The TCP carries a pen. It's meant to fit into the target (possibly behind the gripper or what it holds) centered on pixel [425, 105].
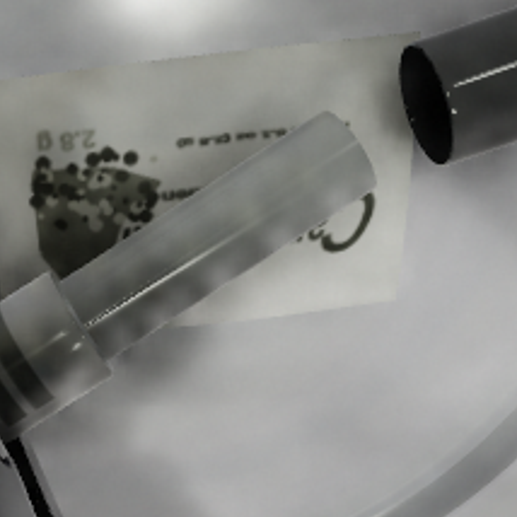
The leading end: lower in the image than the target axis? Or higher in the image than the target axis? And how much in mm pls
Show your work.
Leading end at [347, 150], target at [425, 105]
Gap along the axis ≈ 10.0 mm
Pushed straight in, it lands at [434, 121]
Its miss has a component of 17.9 px toward the bottom of the picture
Scale that way ≈ 8.86 px/mm
Offset = 17.9 / 8.86 = 2.0 mm
Answer: Lower, 2.0 mm
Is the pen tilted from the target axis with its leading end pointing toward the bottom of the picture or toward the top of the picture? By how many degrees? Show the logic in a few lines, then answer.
Leading end at [347, 150]
30 mm back along its center line: [125, 293]
If it were straight, that would be at [98, 234]
The difference has a component of 63.9 px toward the bottom of the picture
At about 8.52 px/mm, that's 63.9 / 8.52 = 7.5 mm
Its rear end leans asin(7.5 / 30) = 14° that way, so its leading end points toward the top of the picture
Answer: Up, 14°
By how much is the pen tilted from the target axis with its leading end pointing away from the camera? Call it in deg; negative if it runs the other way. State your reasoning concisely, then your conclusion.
If it were straight, the pen would be seen about 77° from end-on
It's seen about 74° from end-on
Its rear end leans 77 - 74 = 3° nearer to the camera, so its leading end points further from the camera
Answer: 3
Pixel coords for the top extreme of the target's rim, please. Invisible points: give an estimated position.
[407, 46]
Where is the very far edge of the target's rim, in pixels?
[406, 112]
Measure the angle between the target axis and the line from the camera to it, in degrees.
72°
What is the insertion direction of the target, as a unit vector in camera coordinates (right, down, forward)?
[0.94, -0.31, -0.12]
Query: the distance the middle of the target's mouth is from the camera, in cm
10.6 cm
